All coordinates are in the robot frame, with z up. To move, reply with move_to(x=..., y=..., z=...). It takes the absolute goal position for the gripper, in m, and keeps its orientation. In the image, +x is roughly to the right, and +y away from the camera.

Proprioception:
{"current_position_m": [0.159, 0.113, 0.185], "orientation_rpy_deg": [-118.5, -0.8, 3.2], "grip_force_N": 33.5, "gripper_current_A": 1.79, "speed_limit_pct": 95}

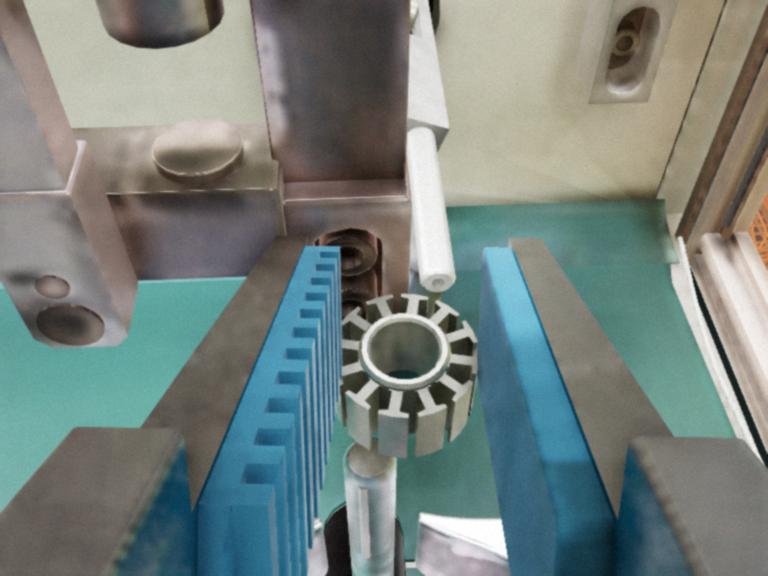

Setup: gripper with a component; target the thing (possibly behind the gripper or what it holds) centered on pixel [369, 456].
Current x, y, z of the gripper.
[0.159, 0.113, 0.185]
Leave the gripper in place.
move_to(x=0.159, y=0.113, z=0.185)
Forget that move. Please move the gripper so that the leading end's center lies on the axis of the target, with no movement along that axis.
move_to(x=0.155, y=0.111, z=0.185)
